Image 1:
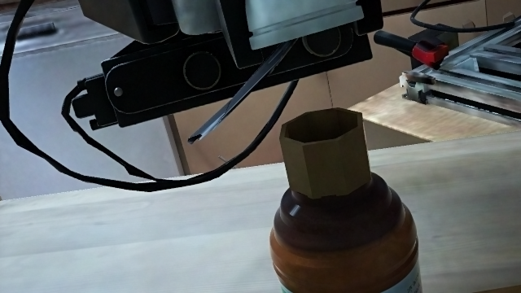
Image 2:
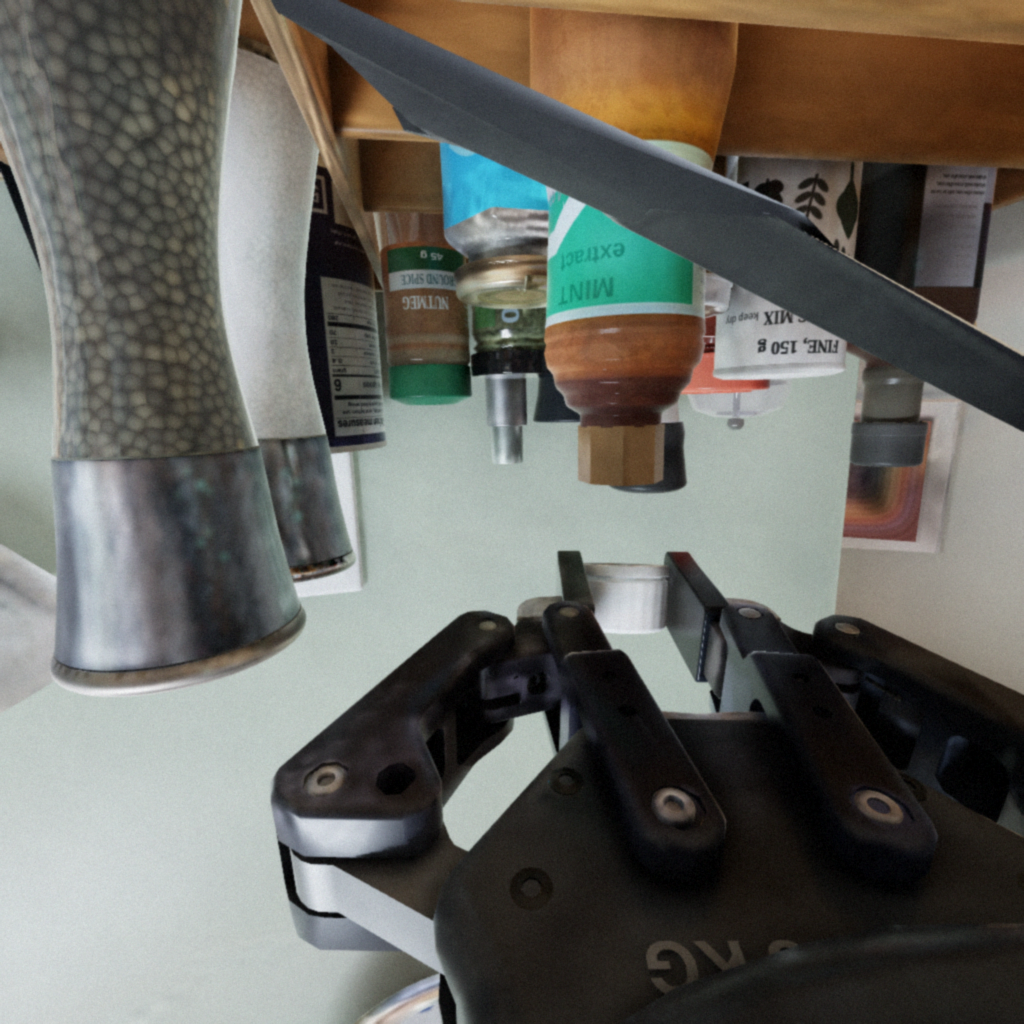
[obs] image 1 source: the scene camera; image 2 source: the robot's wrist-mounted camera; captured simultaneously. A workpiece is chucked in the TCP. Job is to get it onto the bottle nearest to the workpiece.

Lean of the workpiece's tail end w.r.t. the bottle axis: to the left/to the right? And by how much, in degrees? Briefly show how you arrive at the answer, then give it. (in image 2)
Leading end at (619, 564)
10 mm back along its center line: (619, 596)
If it were straight, that would be at (619, 594)
The difference has a component of 0.2 px to the right
At about 3.27 px/mm, that's 0.2 / 3.27 = 0.1 mm
Its tail end leans asin(0.1 / 10) = 1° that way, so its leading end points to the left
Answer: 1° right

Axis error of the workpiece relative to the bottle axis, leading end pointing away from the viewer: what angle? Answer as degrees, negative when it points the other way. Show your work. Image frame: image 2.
Leading end at (619, 564)
10 mm back along its center line: (619, 596)
If it were straight, that would be at (619, 594)
The difference has a component of 2.9 px toward the viewer
At about 1.1 px/mm, that's 2.9 / 1.1 = 2.6 mm
Its tail end leans asin(2.6 / 10) = 15° that way, so its leading end points away from the viewer
Answer: 15

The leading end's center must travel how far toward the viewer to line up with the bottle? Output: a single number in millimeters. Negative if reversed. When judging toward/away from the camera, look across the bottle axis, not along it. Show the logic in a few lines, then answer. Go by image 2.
Image 2: leading end at (619, 564), bottle at (620, 479)
Image 1: leading end at (307, 34), bottle at (321, 125)
Let g be the gap along the axis, d the offset away from image 2's camera, and s the offset to the right in image 2
s ≈ 0.1 mm
In image 2 it looks 26.1 mm out along the axis: 0.99 g - 0.14 d = 26.1
In image 1 it looks 0.8 mm across the axis (right is positive): 0.35 d + 0.94 s = 0.8
Solving: g = 26.6 mm, d = 2.0 mm
Answer: 2.0
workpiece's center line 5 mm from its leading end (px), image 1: (302, 15)
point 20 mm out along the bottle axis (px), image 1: (308, 57)
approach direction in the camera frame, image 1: [0.20, 0.89, 0.40]
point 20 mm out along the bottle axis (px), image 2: (619, 545)
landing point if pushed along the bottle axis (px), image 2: (620, 479)
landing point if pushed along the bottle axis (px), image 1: (324, 127)
